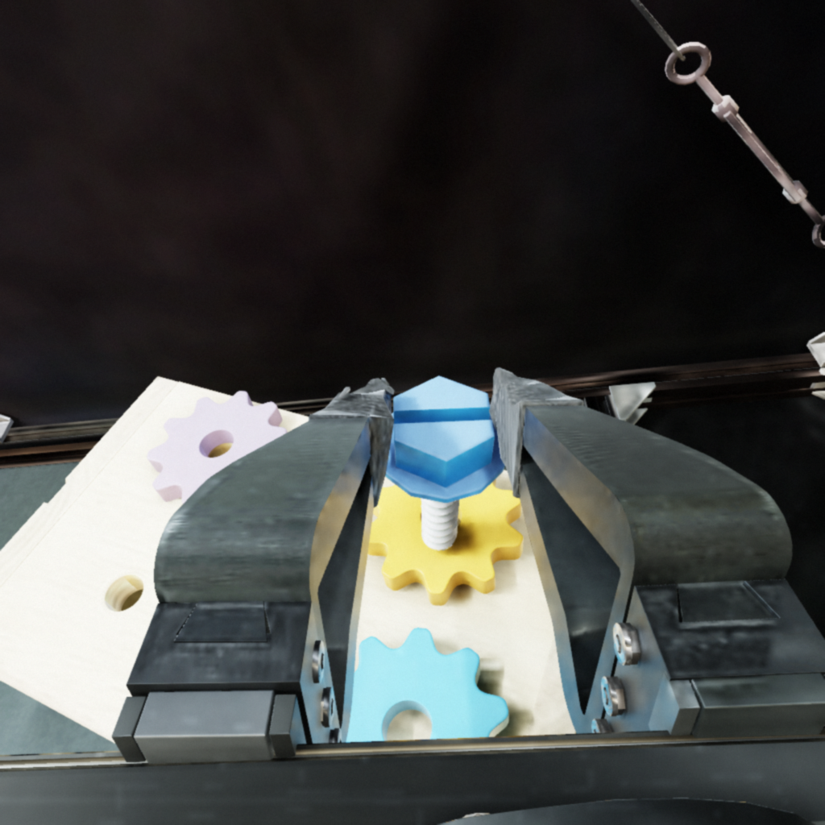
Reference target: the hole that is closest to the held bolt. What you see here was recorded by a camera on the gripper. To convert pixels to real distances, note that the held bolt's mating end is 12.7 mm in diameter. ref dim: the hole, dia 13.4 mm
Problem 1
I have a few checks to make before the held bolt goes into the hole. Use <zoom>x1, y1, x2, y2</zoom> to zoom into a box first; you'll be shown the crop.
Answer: <zoom>300, 460, 500, 660</zoom>
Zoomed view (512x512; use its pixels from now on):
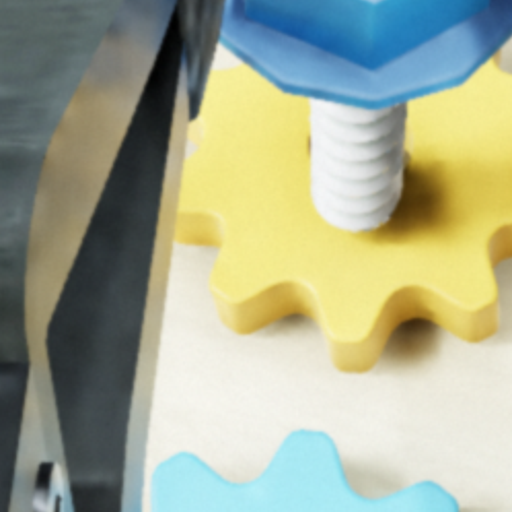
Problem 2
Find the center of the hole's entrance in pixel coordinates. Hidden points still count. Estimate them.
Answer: (360, 142)
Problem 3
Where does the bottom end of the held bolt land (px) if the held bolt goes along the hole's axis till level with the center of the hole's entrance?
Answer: (357, 198)
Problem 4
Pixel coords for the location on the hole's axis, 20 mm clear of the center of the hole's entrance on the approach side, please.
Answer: (347, 55)
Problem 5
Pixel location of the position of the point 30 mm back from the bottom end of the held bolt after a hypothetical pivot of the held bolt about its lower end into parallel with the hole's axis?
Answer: (334, 56)
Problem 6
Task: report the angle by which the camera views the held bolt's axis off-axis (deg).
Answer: 29°
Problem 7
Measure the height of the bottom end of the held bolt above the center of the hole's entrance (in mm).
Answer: 1.7 mm
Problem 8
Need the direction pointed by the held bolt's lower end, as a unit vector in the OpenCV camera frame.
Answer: [0.02, 0.65, 0.76]
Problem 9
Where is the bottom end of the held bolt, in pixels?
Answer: (356, 191)
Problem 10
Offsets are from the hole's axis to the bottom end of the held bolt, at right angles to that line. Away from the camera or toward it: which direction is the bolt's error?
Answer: Toward the camera.
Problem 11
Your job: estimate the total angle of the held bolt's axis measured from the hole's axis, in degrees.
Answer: 5°
